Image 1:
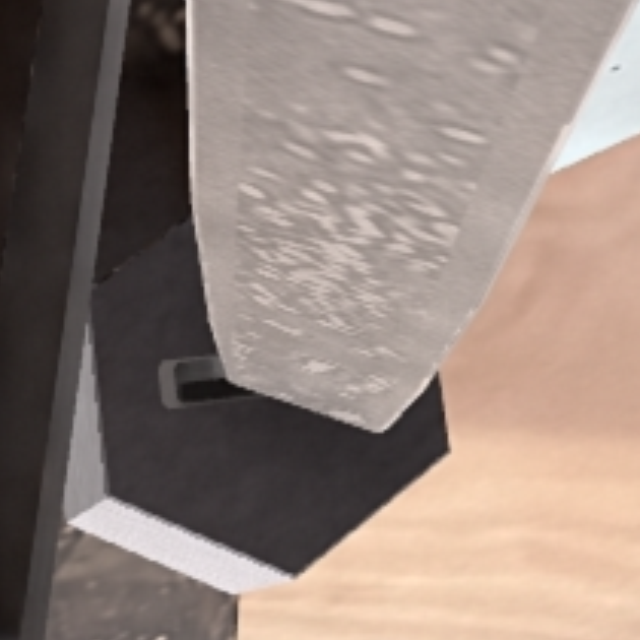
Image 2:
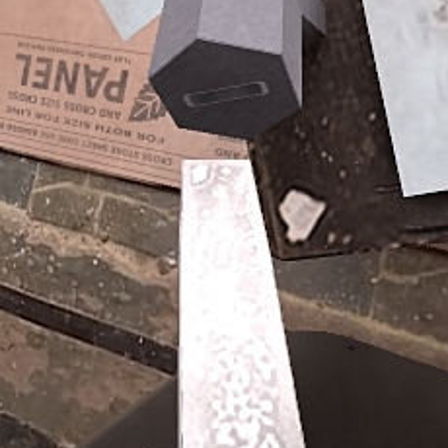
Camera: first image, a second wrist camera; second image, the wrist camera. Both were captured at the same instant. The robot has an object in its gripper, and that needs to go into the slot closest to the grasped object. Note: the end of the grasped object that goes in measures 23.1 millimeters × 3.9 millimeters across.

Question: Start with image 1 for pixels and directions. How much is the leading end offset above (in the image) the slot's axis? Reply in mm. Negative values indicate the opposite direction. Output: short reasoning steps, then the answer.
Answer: Leading end at [307, 395], slot at [269, 372]
Gap along the axis ≈ 31.8 mm
Pushed straight in, it lands at [260, 423]
Its miss has a component of 51.1 px toward the bottom of the picture
Scale that way ≈ 7.98 px/mm
Offset = 51.1 / 7.98 = 6.4 mm
Answer: -6.4
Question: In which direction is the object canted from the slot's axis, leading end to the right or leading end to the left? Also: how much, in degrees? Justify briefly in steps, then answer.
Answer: Leading end at [307, 395]
50 mm back along its center line: [326, 303]
If it were straight, that would be at [405, 338]
The difference has a component of 78.0 px to the left
At about 10.02 px/mm, that's 78.0 / 10.02 = 7.8 mm
Its tail end leans asin(7.8 / 50) = 9° that way, so its leading end points to the right
Answer: right, 9°
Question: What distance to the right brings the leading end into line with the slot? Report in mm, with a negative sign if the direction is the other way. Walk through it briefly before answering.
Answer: Leading end at [307, 395], slot at [269, 372]
Gap along the axis ≈ 31.8 mm
Pushed straight in, it lands at [260, 423]
Its miss has a component of 8.3 px to the left
Scale that way ≈ 7.74 px/mm
Offset = 8.3 / 7.74 = 1.1 mm
Answer: +1.1
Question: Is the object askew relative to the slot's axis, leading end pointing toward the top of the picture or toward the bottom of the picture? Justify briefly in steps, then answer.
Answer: Leading end at [307, 395]
50 mm back along its center line: [326, 303]
If it were straight, that would be at [405, 338]
The difference has a component of 33.8 px toward the top of the picture
At about 10.32 px/mm, that's 33.8 / 10.32 = 3.3 mm
Its tail end leans asin(3.3 / 50) = 4° that way, so its leading end points toward the bottom of the picture
Answer: down
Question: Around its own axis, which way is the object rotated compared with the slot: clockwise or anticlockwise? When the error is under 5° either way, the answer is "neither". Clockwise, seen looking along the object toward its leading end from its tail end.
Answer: clockwise
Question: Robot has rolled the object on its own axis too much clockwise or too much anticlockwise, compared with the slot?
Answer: clockwise
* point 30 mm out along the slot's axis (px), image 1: [314, 341]
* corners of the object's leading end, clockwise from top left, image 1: [232, 355], [392, 410], [384, 435], [223, 380]
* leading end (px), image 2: [216, 162]
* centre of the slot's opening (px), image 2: [225, 94]
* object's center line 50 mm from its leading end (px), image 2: [233, 342]
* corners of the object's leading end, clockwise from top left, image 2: [181, 159], [251, 159], [249, 165], [180, 165]
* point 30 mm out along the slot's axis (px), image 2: [217, 170]
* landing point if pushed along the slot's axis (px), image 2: [224, 80]
